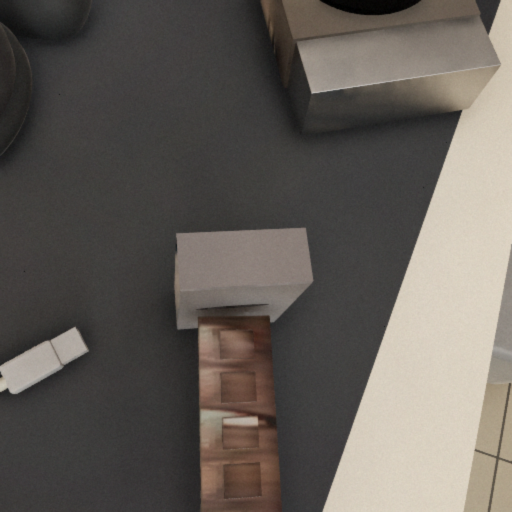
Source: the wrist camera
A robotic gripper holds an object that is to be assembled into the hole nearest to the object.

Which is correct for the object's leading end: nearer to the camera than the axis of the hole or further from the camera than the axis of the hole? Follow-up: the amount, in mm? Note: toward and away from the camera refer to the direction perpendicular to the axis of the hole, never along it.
0.3 mm nearer
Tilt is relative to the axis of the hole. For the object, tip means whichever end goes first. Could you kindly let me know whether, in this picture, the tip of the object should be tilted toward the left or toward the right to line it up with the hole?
The tip should be tilted toward the left.
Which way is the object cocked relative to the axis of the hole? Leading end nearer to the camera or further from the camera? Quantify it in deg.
2 degrees further
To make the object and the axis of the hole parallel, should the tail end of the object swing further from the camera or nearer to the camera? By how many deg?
2 degrees further
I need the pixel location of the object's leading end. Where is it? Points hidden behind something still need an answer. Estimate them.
(234, 316)
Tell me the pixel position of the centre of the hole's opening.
(233, 306)
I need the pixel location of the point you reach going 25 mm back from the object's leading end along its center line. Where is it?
(236, 382)
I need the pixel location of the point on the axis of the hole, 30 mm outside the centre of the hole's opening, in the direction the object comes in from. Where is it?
(240, 385)
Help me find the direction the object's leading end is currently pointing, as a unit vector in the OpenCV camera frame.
[-0.05, -0.94, 0.33]
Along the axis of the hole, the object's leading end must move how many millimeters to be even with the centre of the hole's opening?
3.8 mm
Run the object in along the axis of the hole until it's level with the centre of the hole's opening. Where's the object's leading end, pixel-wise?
(233, 306)
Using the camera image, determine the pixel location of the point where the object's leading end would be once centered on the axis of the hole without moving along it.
(233, 316)
